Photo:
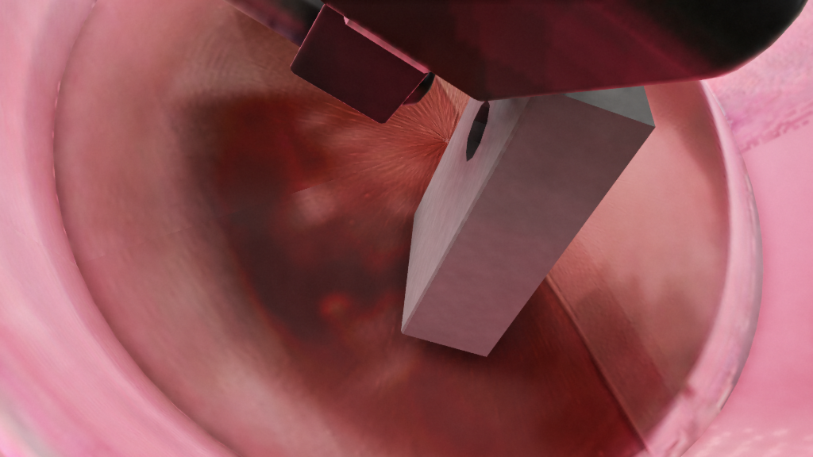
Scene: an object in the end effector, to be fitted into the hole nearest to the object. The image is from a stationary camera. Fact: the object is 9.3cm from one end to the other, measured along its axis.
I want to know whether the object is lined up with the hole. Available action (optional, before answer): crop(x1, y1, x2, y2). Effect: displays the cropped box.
crop(210, 0, 630, 420)
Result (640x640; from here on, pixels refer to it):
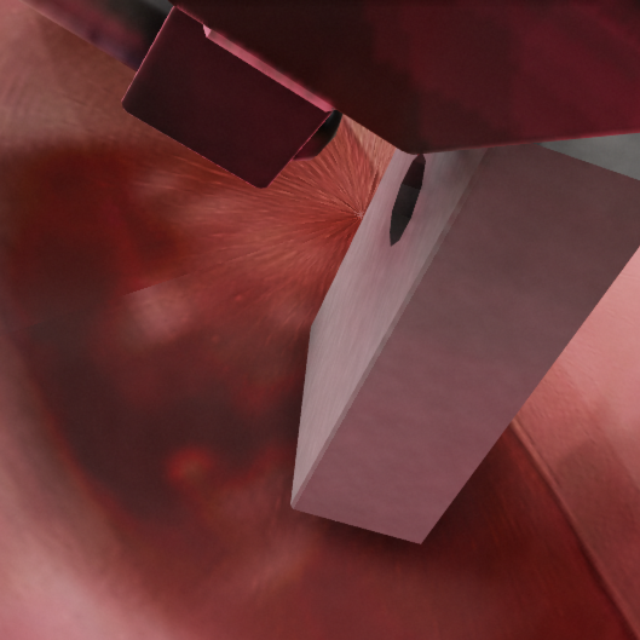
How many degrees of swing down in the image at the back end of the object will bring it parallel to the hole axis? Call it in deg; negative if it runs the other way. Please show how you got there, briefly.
Leading end at [335, 135]
30 mm back along its center line: [140, 14]
If it were straight, that would be at [120, 63]
The difference has a component of 52.0 px up in the image
At about 7.9 px/mm, that's 52.0 / 7.9 = 6.6 mm
Its back end leans asin(6.6 / 30) = 13° that way, so its leading end points down in the image
=> 13
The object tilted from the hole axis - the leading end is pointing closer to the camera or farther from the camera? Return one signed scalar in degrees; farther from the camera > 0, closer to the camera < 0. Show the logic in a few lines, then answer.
If it were straight, the object would be seen about 82° from end-on
It's seen about 80° from end-on
Its back end leans 82 - 80 = 2° closer to the camera, so its leading end points farther from the camera
=> 2
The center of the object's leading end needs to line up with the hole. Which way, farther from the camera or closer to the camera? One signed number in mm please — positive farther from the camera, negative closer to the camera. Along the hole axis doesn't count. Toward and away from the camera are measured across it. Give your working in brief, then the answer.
Leading end at [335, 135], hole at [406, 199]
Gap along the axis ≈ 13.4 mm
Pushed straight in, it lands at [427, 166]
Its miss has a component of 9.4 px closer to the camera
Scale that way ≈ 1.56 px/mm
Offset = 9.4 / 1.56 = 6.0 mm
=> 6.0
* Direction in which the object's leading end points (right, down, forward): [0.85, 0.47, 0.24]
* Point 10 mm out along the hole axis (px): [341, 178]
